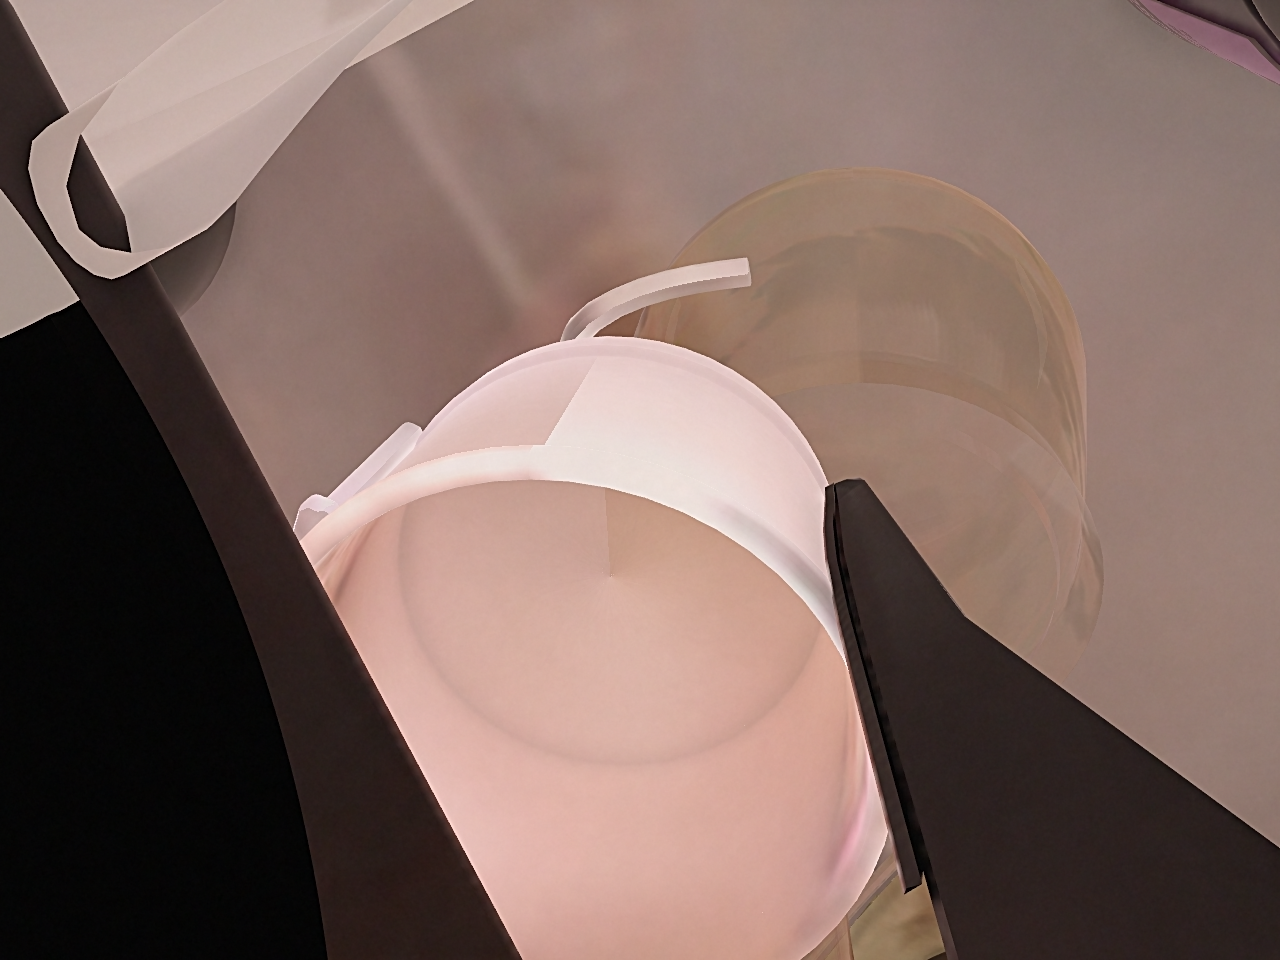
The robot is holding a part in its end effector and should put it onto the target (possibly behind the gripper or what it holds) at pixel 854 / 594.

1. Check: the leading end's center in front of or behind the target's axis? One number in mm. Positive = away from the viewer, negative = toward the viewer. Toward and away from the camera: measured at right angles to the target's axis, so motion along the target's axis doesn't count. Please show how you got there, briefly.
Leading end at (618, 549), target at (854, 594)
Gap along the axis ≈ 10.2 mm
Pushed straight on, it lands at (629, 512)
Its miss has a component of 53.1 px toward the viewer
Scale that way ≈ 5.37 px/mm
Offset = 53.1 / 5.37 = 9.9 mm
Final answer: -9.9

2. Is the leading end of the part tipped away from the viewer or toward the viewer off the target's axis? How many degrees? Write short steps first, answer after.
If it were straight, the part would be seen about 36° from end-on
It's seen about 25° from end-on
Its rear end leans 36 - 25 = 11° toward the viewer, so its leading end points away from the viewer
Final answer: 11° away

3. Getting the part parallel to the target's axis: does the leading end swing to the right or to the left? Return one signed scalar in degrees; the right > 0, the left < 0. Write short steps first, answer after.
Leading end at (618, 549)
50 mm back along its center line: (559, 755)
If it were straight, that would be at (536, 817)
The difference has a component of 21.3 px to the right
At about 9.7 px/mm, that's 21.3 / 9.7 = 2.2 mm
Its rear end leans asin(2.2 / 50) = 3° that way, so its leading end points to the left
Final answer: 3
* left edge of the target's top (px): (623, 564)
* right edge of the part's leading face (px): (837, 573)
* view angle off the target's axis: 36°
